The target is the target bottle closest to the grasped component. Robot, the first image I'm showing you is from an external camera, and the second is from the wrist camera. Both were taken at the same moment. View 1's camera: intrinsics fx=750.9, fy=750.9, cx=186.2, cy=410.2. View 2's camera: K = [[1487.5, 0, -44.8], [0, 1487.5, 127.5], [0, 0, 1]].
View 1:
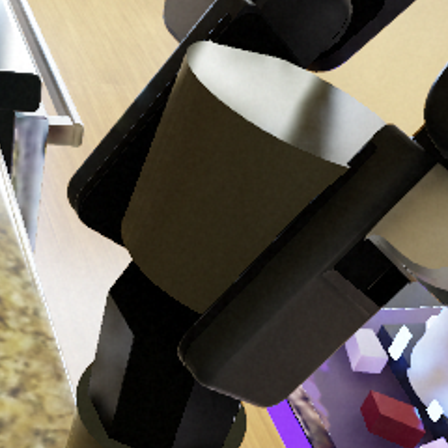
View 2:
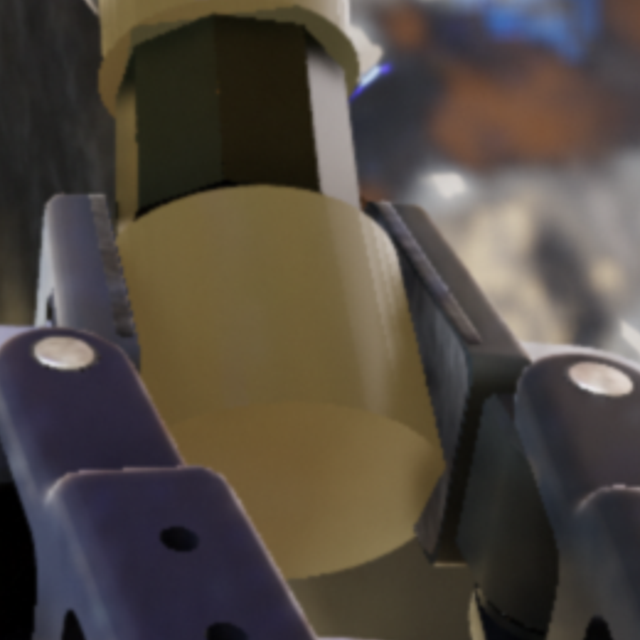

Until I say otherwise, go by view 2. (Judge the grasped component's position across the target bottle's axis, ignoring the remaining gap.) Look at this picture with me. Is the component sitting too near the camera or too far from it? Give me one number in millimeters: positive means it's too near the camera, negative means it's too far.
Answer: +3.4 mm
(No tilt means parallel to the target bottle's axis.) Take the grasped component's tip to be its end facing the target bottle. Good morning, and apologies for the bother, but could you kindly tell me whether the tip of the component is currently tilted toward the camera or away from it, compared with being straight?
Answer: Away
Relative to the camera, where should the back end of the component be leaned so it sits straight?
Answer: Away from the camera
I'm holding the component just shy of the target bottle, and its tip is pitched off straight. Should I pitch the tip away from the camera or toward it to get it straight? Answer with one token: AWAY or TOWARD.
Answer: TOWARD
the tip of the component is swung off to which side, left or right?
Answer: left
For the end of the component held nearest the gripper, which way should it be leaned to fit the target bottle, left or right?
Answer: left
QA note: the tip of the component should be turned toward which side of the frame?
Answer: Right
